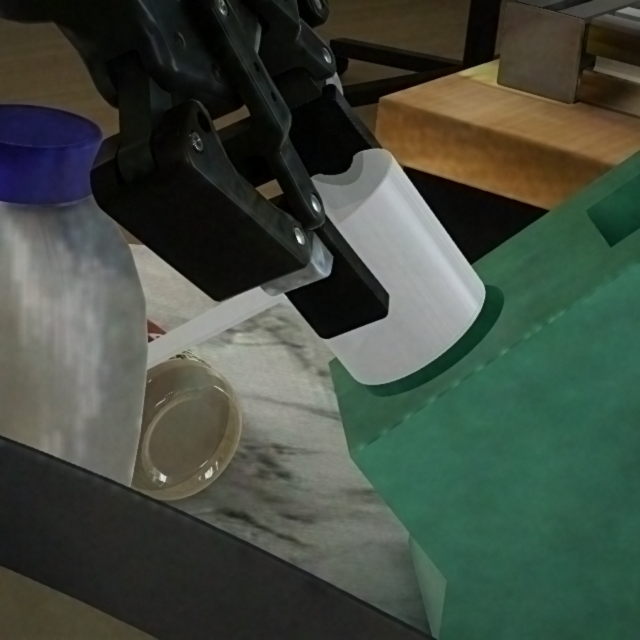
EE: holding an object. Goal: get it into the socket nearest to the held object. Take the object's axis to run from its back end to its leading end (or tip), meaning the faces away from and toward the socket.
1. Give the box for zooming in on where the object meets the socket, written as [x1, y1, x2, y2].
[280, 160, 620, 500]
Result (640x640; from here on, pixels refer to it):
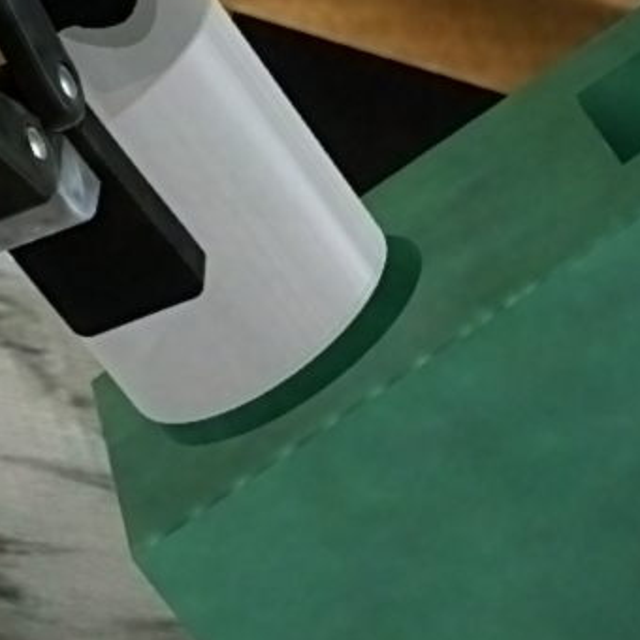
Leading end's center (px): [262, 324]
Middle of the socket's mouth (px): [289, 339]
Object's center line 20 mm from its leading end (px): [189, 225]
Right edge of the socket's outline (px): [415, 244]
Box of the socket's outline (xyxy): [160, 235, 422, 445]
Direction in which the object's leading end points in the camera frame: [0.56, 0.74, 0.37]
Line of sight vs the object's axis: 66°
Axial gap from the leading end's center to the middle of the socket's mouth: 2.1 mm
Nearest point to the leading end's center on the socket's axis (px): [281, 328]
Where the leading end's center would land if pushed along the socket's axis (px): [270, 334]
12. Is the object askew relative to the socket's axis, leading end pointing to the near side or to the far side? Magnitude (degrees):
2° to the far side
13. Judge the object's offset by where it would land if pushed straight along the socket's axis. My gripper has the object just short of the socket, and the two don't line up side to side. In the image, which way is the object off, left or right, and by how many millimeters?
Left, 1.9 mm
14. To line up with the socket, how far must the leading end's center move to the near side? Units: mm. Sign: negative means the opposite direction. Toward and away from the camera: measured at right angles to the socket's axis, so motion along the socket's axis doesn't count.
5.7
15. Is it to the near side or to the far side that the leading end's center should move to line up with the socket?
Near side
